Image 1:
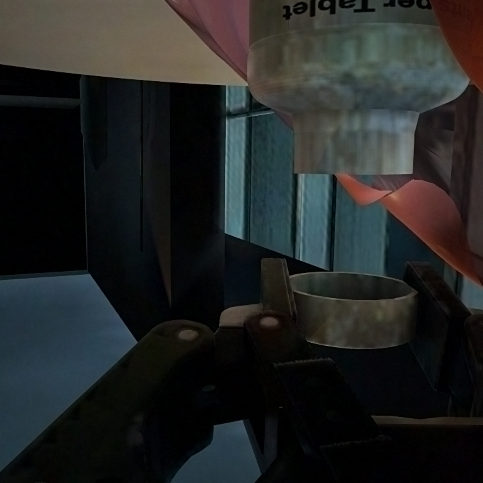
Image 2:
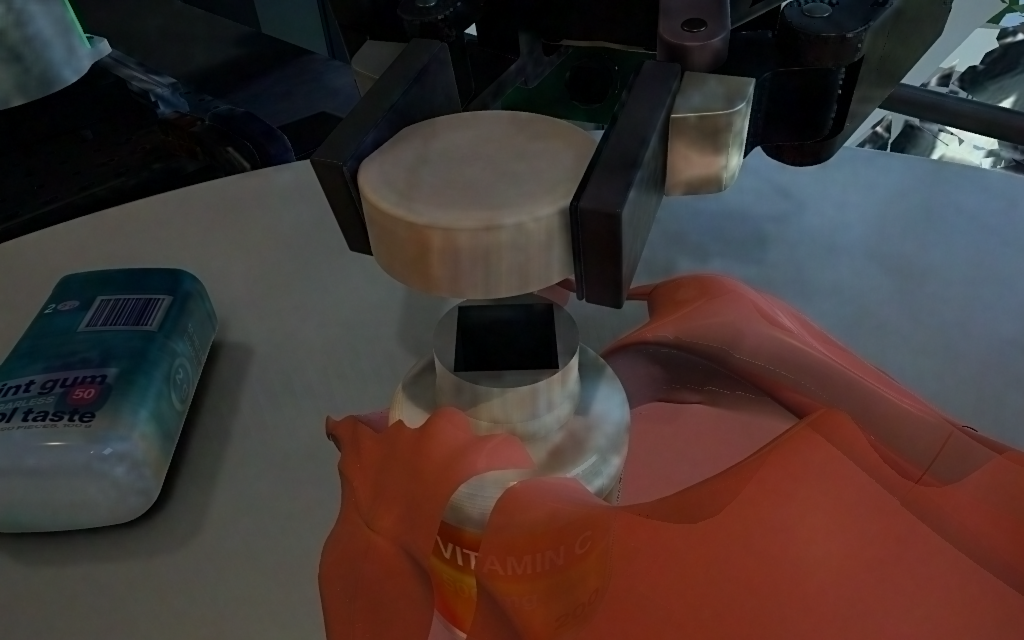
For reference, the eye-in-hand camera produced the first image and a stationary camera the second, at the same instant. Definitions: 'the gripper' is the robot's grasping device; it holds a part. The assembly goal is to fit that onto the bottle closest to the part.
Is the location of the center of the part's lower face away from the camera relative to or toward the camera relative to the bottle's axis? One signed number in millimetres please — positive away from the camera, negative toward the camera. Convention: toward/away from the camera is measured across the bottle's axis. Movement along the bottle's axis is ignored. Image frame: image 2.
-9.3
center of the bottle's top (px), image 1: [352, 173]
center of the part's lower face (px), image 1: [348, 284]
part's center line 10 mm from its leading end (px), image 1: [346, 318]
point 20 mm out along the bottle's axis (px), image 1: [349, 247]
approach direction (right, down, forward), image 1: [0.00, -0.99, -0.15]
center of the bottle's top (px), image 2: [506, 335]
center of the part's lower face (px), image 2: [487, 228]
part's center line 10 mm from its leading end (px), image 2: [482, 175]
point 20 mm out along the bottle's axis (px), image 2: [502, 257]
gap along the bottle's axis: 32.5 mm
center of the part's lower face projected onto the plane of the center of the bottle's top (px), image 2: [495, 366]
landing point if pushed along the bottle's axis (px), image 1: [351, 172]
